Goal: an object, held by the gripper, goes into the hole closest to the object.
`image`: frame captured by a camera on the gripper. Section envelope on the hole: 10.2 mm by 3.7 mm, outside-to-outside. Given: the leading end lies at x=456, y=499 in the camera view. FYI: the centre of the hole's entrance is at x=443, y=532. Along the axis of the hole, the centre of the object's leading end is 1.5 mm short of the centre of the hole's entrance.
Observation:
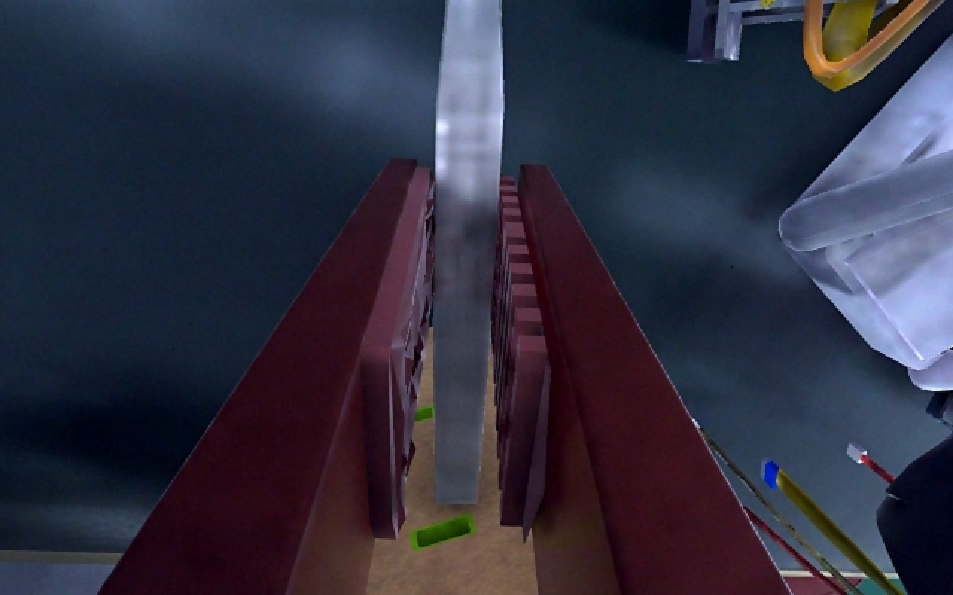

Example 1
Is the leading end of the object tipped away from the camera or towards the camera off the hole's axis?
Away
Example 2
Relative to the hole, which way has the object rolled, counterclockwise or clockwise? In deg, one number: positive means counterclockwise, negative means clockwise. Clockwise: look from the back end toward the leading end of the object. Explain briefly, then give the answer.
Across its leading end, its midline runs from x=435, y=499 to x=477, y=499
Matched to the hole, that would run from x=435, y=503 to x=476, y=495
So it's rolled about 15° clockwise
Answer: -15
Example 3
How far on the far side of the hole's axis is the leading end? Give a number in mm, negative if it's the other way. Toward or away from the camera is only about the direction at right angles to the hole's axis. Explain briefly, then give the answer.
Leading end at x=456, y=499, hole at x=443, y=532
Gap along the axis ≈ 1.5 mm
Pushed straight in, it lands at x=457, y=504
Its miss has a component of 23.6 px away from the camera
Scale that way ≈ 4.32 px/mm
Offset = 23.6 / 4.32 = 5.5 mm
Answer: 5.5
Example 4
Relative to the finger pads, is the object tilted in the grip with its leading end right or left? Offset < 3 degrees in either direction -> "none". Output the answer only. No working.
none
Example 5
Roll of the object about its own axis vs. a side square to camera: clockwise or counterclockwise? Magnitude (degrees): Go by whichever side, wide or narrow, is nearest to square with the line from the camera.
2 degrees counterclockwise
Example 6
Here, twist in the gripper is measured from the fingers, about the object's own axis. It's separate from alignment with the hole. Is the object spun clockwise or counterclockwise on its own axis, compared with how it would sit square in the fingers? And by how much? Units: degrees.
1 degree counterclockwise
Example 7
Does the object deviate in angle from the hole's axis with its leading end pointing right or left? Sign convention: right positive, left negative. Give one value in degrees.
-8
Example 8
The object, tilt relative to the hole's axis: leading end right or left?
Left
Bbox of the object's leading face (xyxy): [434, 495, 477, 504]
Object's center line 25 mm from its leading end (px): x=460, y=406
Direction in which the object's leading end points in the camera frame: [-0.05, 0.85, 0.52]
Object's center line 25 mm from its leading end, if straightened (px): x=439, y=405
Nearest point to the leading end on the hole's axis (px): x=442, y=527
